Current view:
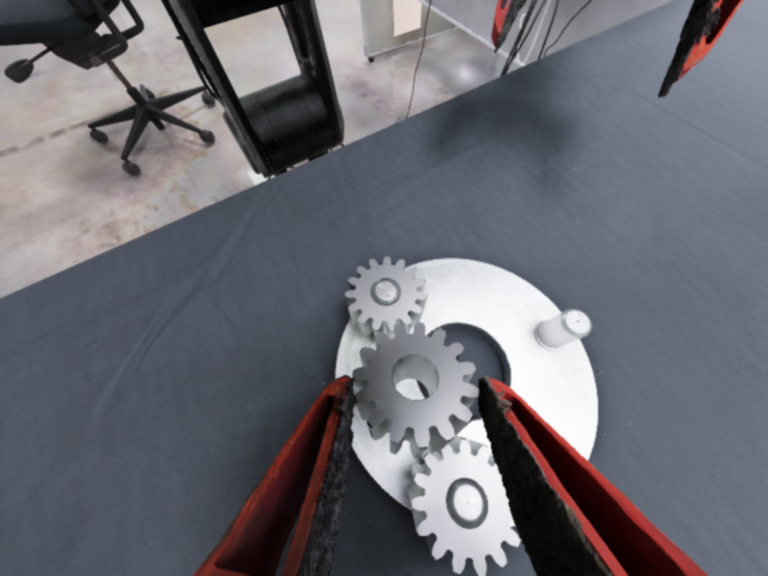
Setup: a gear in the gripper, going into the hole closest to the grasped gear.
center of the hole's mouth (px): [462, 368]
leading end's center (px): [410, 397]
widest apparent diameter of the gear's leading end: 110 px
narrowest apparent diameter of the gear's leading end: 102 px
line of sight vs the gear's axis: 16°
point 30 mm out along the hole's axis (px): [478, 357]
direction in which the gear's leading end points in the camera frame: [0.02, 0.60, 0.80]
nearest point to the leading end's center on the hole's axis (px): [479, 356]
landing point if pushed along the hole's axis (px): [406, 400]

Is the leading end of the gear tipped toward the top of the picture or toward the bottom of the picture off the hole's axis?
down

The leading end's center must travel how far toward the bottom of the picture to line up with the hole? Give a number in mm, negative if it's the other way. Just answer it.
-16.3

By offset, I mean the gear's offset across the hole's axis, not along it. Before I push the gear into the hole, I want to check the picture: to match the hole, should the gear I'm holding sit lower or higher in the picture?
higher
